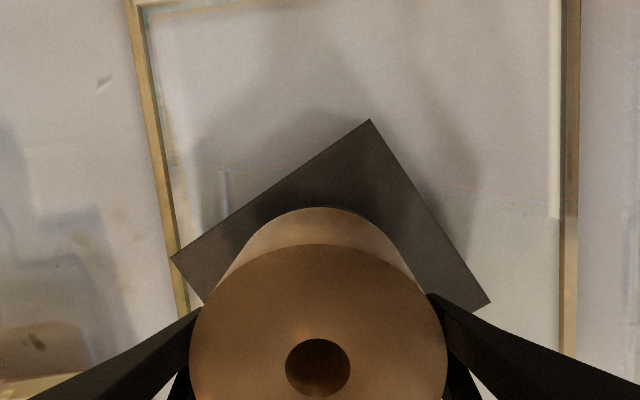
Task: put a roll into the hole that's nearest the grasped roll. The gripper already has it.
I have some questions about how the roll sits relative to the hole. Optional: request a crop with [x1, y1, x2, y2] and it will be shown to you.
[180, 80, 470, 370]
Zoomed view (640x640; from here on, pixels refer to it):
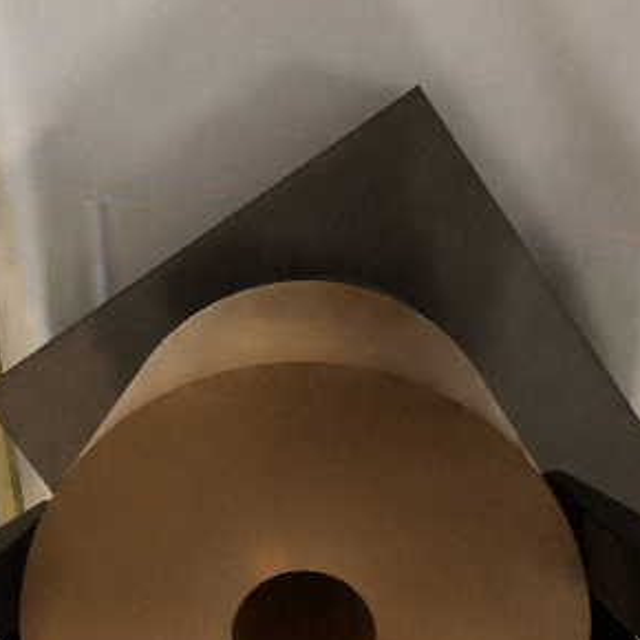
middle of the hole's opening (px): (314, 441)
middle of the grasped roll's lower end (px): (308, 470)
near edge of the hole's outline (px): (348, 277)
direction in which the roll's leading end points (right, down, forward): [0.01, -0.17, 0.98]
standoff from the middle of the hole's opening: 23 mm
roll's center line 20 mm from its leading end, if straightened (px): (297, 525)
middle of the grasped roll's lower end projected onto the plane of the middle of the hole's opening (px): (317, 424)

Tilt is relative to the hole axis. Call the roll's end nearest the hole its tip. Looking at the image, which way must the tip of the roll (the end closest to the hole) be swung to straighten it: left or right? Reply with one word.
right

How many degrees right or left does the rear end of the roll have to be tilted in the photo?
4° left.

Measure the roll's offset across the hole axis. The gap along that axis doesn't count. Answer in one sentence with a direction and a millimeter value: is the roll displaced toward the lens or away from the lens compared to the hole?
It is displaced 4 mm toward the lens.

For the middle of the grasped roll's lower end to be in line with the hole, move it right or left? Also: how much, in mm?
0 mm

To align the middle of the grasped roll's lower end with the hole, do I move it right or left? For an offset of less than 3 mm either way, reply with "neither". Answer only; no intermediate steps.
neither
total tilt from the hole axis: 4 degrees
